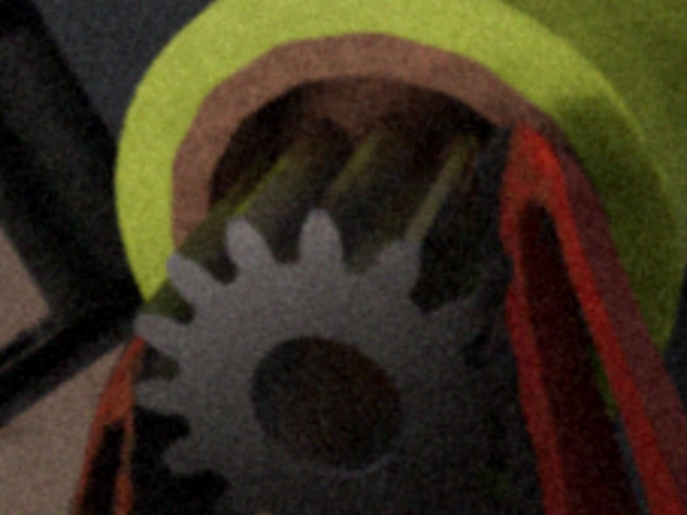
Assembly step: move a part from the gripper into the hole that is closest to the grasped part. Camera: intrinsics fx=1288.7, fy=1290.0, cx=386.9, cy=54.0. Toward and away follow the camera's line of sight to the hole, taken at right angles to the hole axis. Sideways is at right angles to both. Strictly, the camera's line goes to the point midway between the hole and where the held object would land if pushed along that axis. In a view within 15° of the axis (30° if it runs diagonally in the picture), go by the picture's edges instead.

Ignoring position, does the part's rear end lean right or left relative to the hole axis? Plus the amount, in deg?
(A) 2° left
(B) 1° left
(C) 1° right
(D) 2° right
A
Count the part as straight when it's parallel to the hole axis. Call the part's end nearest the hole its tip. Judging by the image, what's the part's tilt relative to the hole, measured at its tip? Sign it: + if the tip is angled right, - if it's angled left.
2°
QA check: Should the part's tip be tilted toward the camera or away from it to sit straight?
The tip should be tilted 2° toward the camera.
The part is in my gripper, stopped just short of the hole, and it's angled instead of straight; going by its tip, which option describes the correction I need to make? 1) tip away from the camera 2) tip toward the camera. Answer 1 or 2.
2
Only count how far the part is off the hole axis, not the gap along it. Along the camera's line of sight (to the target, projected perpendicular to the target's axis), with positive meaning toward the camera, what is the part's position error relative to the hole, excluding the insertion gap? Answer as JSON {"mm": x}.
{"mm": -1.9}
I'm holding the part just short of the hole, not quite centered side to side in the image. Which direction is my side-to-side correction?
Leftward.
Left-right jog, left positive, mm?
3.3 mm
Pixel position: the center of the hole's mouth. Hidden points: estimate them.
(382, 246)
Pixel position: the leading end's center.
(398, 279)
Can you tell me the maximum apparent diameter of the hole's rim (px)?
375
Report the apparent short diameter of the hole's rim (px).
310
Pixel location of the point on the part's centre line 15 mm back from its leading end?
(358, 350)
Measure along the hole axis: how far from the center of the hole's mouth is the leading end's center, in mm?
1.6 mm
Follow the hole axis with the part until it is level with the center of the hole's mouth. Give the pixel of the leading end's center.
(401, 272)
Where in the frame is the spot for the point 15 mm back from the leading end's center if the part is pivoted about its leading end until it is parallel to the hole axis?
(361, 356)
